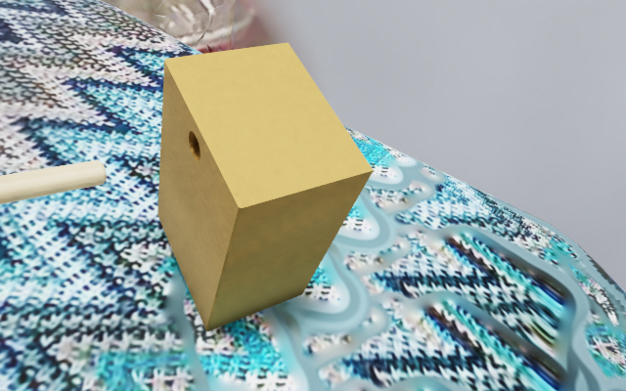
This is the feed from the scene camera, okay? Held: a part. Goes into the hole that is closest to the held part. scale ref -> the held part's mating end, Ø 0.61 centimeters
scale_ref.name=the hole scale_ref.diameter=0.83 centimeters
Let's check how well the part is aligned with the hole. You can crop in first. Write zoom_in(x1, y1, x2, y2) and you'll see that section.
zoom_in(0, 0, 300, 300)
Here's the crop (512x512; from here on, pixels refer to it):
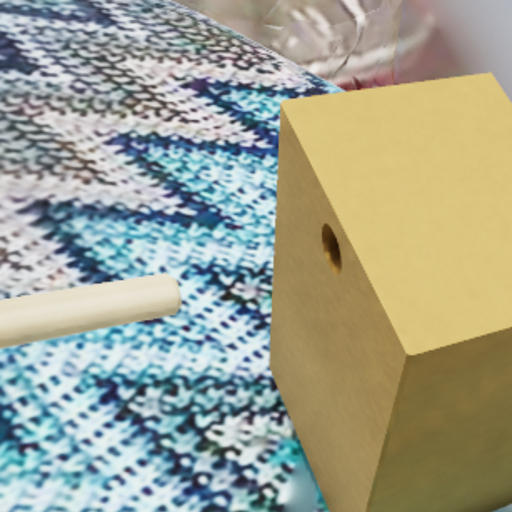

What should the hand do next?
Tilt the part's rear end 2 deg toward the bottom of the picture and 2 deg away from the viewer, pivoting on its leading end. Move the part 1.3 mm toward the top of the picture and 4.3 mm away from the viewer. Then push it straight in.
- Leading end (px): (177, 292)
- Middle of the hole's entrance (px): (331, 249)
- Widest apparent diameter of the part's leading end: 43 px
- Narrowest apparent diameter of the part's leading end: 7 px
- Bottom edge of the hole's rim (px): (338, 275)
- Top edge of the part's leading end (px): (173, 271)
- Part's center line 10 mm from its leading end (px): (101, 306)
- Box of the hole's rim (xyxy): [322, 223, 341, 275]
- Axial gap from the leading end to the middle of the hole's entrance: 24.5 mm
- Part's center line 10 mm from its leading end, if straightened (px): (102, 309)
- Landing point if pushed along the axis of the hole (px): (341, 256)
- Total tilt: 3 deg
